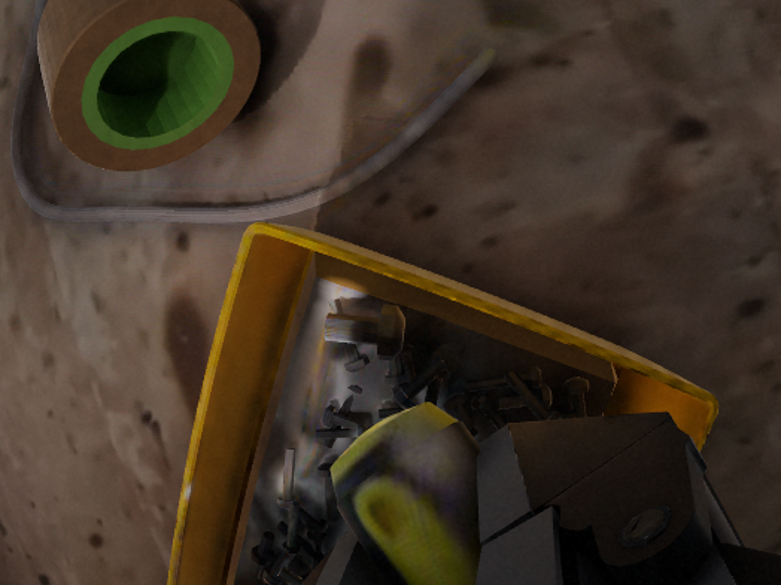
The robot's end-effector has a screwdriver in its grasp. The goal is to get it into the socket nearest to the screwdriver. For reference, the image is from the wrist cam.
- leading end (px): (375, 428)
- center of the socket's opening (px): (159, 86)
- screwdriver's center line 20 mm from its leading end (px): (447, 534)
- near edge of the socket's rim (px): (135, 40)
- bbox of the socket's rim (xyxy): [96, 31, 219, 137]
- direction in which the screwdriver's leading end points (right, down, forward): [-0.57, -0.82, 0.06]
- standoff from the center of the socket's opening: 80.4 mm
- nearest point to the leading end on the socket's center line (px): (339, 422)
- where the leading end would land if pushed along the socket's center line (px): (196, 118)
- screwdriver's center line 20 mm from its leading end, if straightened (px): (444, 537)
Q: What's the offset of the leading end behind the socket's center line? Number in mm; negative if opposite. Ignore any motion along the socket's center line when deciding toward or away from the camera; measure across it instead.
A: 13.3
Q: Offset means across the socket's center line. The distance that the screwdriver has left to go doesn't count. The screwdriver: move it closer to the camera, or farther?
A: Closer
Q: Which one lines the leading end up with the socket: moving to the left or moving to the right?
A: left
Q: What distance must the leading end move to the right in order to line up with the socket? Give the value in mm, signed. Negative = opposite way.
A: -4.0
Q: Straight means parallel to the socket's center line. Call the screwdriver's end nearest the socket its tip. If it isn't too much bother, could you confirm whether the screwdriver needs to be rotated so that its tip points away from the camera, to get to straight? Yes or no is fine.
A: Yes
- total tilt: 7°
